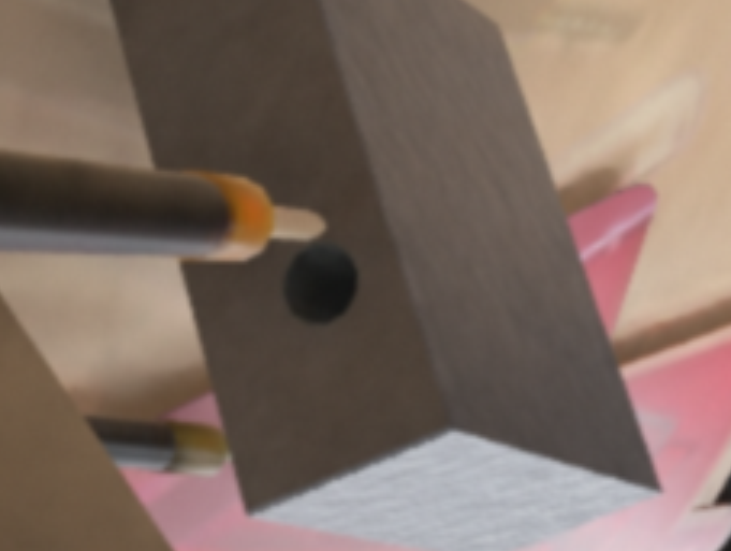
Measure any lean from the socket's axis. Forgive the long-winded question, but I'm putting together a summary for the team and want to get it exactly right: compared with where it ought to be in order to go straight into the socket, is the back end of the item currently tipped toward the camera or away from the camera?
Toward
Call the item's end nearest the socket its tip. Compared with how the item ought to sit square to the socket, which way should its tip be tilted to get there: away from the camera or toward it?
Toward it
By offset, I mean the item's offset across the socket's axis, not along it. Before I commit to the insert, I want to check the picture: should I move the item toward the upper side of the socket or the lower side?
Move it toward the lower side in the picture.
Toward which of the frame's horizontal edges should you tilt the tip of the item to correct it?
Toward the bottom edge
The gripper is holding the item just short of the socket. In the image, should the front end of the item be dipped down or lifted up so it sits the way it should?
down
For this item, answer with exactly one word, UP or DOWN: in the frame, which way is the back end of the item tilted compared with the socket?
DOWN
